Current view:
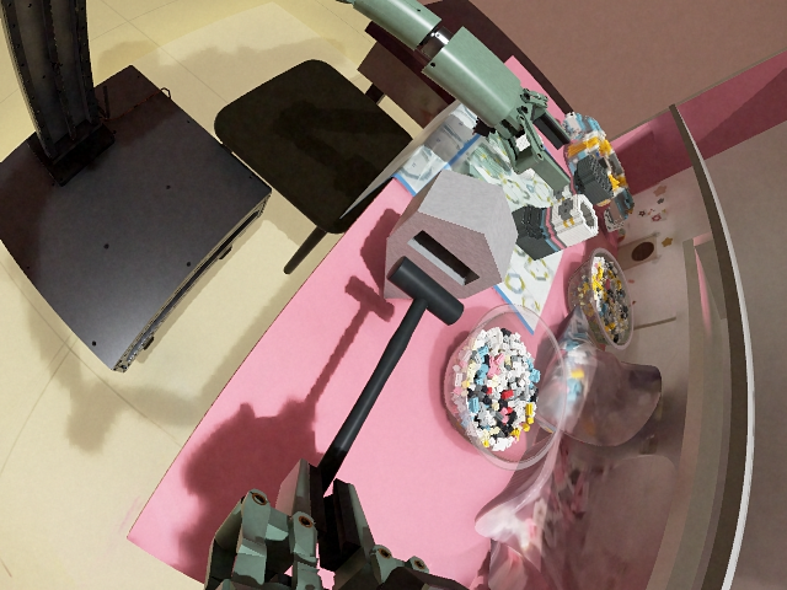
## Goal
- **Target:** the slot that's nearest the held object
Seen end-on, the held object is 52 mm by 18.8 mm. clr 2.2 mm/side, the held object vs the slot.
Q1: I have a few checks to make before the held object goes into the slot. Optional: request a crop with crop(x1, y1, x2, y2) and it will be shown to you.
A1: crop(200, 110, 650, 560)
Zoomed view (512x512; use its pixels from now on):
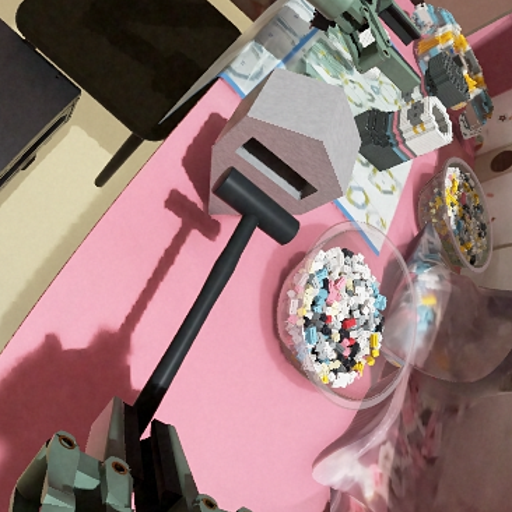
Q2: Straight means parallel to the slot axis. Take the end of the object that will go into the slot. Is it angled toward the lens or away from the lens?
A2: Toward the lens
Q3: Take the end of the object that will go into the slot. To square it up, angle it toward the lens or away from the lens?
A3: Away from the lens
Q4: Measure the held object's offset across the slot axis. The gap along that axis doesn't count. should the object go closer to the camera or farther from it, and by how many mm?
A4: farther from the camera, 17 mm
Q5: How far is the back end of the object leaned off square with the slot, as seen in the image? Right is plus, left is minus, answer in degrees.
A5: -2°
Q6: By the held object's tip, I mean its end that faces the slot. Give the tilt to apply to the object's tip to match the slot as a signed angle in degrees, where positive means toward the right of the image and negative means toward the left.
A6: -2°
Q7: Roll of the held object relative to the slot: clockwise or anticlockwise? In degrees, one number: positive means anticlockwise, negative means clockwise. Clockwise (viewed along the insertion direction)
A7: -1
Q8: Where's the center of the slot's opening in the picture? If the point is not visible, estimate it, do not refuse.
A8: (276, 170)
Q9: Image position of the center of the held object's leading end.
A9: (264, 194)
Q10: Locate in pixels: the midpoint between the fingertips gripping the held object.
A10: (133, 430)
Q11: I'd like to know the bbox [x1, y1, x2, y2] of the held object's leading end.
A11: [227, 164, 297, 221]
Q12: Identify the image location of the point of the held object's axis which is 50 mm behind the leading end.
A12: (223, 267)
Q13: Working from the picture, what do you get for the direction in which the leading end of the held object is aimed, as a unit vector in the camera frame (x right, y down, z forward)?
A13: [0.46, -0.78, 0.42]
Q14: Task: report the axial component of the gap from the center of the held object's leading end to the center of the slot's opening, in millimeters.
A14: 32 mm
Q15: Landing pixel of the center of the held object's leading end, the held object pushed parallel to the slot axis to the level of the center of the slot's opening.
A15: (282, 155)
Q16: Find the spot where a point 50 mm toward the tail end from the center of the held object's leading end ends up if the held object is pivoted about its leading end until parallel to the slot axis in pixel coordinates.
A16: (228, 267)
